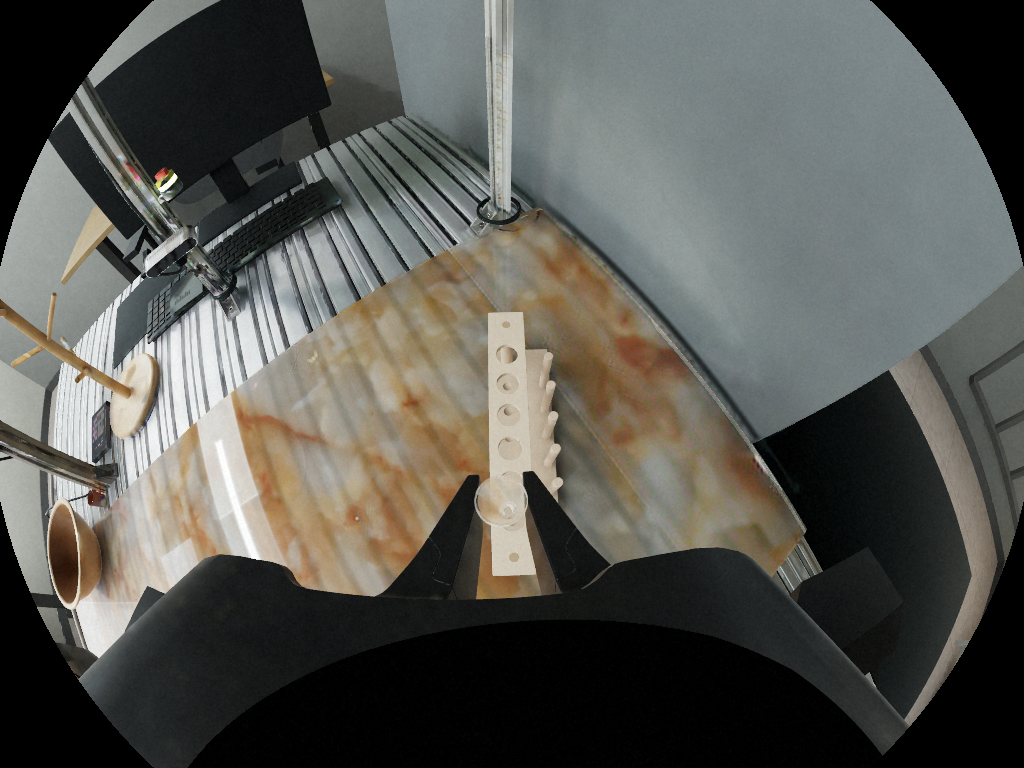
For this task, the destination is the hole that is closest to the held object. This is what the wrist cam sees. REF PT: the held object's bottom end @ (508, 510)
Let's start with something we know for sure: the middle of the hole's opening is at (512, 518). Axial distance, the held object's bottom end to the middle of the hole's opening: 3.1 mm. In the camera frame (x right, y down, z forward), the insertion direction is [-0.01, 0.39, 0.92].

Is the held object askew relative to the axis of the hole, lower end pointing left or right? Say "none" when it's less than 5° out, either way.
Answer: none

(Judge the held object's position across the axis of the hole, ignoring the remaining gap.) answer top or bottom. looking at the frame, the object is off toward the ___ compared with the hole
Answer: top

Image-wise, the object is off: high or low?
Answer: High

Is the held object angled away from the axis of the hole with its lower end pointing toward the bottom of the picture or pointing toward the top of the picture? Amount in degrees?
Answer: 2° up

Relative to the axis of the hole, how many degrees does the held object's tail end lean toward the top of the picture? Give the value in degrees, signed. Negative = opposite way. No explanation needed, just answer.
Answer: -2
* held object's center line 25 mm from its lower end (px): (508, 509)
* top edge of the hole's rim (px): (512, 506)
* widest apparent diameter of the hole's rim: 25 px
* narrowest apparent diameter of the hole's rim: 24 px
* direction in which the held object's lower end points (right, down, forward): [0.00, 0.36, 0.93]
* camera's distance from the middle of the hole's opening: 28.9 cm
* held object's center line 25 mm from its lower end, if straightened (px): (508, 508)
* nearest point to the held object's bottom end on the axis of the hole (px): (512, 518)
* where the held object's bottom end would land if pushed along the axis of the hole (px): (508, 510)
